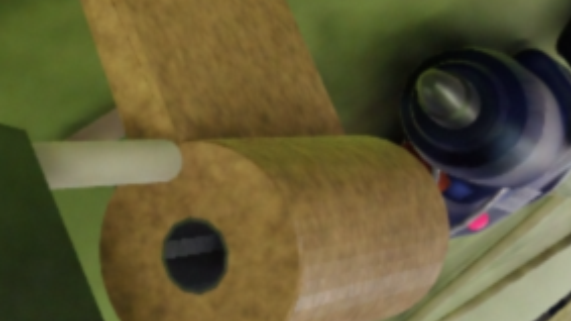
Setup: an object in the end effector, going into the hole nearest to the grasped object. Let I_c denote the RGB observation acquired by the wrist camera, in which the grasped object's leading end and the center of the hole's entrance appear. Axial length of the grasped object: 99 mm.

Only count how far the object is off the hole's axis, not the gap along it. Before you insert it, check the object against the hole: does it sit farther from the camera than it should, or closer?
Farther

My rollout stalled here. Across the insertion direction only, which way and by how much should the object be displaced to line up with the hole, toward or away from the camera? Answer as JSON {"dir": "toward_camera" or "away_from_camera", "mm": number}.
{"dir": "toward_camera", "mm": 0.8}

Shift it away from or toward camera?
Toward

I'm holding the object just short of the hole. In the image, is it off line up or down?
up

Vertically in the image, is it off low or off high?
High

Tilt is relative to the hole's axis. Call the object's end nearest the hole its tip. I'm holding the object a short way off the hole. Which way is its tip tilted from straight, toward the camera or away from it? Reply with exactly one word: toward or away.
toward
